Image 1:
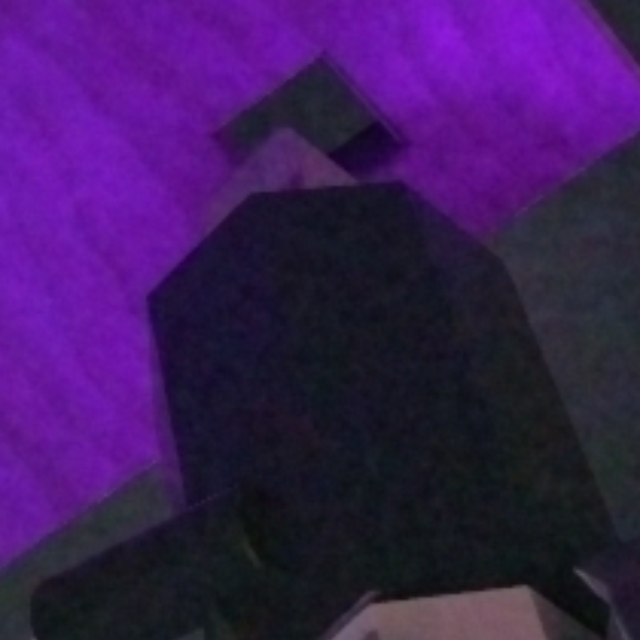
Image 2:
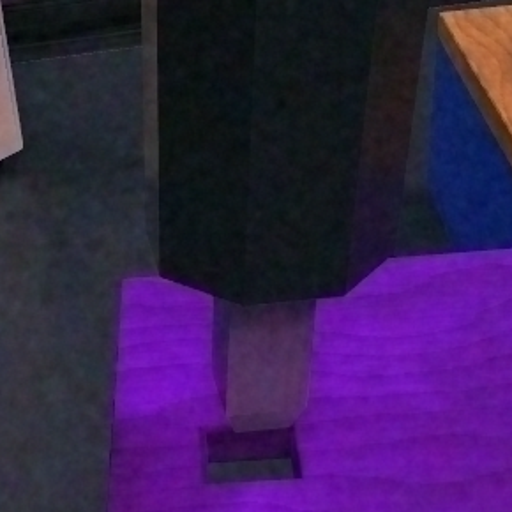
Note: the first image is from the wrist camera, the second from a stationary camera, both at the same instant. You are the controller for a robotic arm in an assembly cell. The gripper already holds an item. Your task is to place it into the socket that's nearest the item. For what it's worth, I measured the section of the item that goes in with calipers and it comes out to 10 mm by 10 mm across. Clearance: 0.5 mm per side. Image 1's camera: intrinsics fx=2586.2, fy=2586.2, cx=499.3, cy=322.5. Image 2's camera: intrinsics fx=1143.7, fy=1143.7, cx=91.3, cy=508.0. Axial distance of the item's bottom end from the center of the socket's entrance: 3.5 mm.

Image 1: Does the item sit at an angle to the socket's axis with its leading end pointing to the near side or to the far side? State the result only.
far side
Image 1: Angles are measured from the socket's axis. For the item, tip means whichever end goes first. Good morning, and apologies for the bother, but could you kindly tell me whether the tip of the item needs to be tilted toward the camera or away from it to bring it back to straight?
Toward
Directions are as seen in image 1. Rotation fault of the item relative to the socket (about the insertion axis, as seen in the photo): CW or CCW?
CCW
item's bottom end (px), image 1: (280, 178)
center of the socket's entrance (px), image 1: (307, 143)
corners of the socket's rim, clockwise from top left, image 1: (207, 138), (323, 56), (405, 148), (292, 227)
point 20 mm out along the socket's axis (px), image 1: (351, 286)
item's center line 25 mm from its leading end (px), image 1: (330, 346)
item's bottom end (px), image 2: (256, 414)
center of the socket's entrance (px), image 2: (250, 450)
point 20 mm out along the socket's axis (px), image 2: (246, 311)
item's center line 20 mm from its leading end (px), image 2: (264, 275)
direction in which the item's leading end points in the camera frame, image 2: [0.05, 0.75, 0.66]
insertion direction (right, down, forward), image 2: [0.11, 0.77, 0.63]
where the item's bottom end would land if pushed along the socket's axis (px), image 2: (257, 436)
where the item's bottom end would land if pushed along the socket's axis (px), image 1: (274, 154)
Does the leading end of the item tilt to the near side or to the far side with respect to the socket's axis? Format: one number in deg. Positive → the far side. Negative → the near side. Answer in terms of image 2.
2
